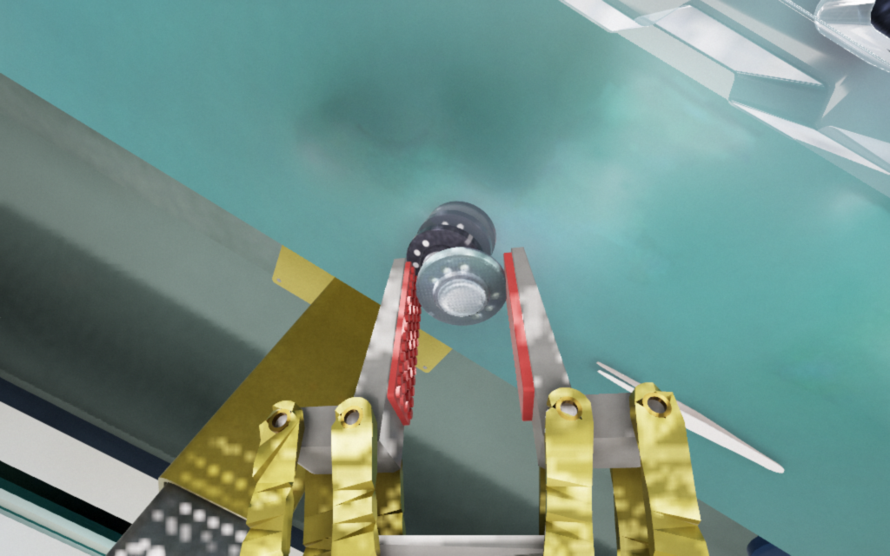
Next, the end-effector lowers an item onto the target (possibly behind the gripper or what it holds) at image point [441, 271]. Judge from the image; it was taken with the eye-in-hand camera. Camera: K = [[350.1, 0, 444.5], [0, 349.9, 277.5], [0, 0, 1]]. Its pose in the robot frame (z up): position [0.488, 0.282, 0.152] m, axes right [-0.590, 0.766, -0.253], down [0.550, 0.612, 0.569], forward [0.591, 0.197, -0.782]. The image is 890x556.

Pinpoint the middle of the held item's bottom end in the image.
[461, 284]
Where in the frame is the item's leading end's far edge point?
[447, 315]
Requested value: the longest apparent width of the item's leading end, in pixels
90
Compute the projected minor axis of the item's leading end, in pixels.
71
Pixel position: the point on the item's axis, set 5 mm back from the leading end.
[461, 292]
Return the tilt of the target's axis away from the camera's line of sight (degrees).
38
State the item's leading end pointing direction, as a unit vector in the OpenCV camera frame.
[0.06, -0.59, 0.80]
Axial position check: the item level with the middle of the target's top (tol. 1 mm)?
no
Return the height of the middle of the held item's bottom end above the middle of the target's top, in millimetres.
10.4
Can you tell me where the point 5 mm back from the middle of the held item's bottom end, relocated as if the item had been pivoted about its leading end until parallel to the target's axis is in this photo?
[458, 292]
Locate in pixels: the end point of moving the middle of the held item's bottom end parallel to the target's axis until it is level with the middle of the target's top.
[466, 270]
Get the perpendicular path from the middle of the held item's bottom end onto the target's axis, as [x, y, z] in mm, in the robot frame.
[8.8, -7.6, 0.0]
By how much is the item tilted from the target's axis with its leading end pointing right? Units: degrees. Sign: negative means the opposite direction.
-11
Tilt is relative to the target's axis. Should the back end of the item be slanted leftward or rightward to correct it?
It should be slanted leftward.
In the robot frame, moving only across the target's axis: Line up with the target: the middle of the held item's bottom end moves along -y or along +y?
-y
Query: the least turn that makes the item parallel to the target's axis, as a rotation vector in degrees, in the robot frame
[9, 7, 0]
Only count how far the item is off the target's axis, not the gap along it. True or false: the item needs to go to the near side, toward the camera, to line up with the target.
False
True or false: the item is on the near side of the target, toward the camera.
True
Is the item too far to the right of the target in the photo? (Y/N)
Y
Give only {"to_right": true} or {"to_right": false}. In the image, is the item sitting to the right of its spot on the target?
{"to_right": true}
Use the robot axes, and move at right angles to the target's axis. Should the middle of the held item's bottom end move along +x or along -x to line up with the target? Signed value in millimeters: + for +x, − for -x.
8.8
